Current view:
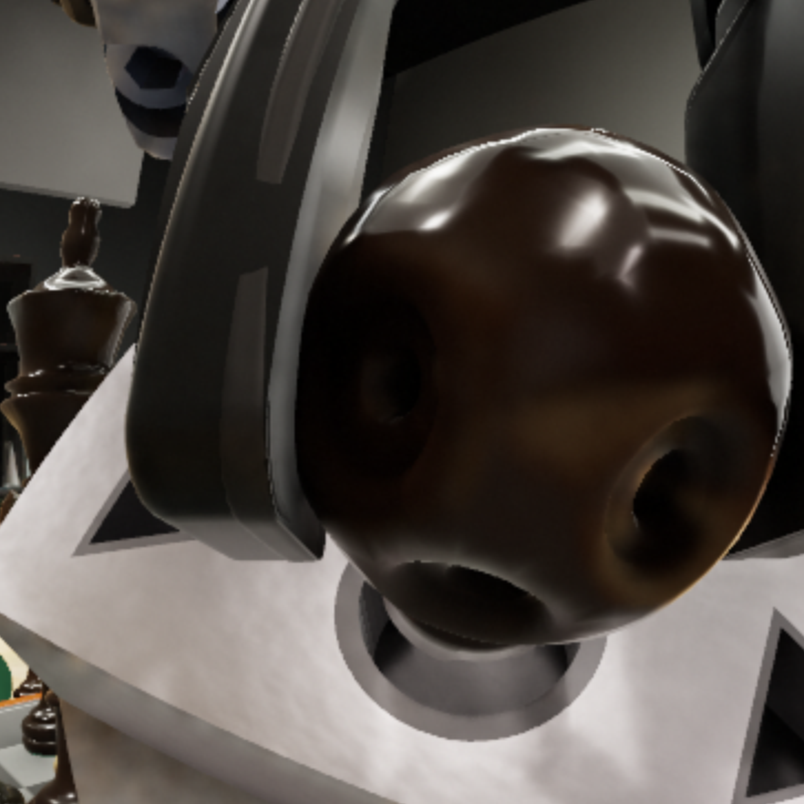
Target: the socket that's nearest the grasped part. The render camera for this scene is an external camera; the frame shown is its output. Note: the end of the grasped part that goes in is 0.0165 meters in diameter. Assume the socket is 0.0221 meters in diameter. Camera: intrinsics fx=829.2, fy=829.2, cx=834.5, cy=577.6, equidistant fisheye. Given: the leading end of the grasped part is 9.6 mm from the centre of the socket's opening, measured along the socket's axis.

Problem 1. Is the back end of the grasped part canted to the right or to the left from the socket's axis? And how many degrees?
6 degrees right
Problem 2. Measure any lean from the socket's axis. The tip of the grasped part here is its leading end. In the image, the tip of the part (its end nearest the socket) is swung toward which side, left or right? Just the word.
left
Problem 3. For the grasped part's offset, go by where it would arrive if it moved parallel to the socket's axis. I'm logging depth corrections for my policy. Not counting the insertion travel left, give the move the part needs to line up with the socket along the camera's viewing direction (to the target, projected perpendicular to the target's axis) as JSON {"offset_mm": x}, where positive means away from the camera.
{"offset_mm": 2}
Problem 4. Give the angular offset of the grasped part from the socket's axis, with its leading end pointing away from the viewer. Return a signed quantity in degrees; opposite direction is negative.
10
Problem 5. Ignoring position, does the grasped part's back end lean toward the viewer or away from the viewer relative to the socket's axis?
toward
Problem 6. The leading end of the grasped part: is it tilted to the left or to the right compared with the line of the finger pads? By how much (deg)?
4 degrees left
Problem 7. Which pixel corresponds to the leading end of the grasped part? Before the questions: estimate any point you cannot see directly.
(473, 573)
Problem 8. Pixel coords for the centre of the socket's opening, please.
(472, 607)
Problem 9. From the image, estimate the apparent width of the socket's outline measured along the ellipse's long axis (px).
226
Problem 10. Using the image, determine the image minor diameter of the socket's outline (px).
205
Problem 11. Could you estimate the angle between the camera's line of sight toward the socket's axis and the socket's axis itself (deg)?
27
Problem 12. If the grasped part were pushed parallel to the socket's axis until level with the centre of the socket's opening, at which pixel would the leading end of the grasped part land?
(471, 623)
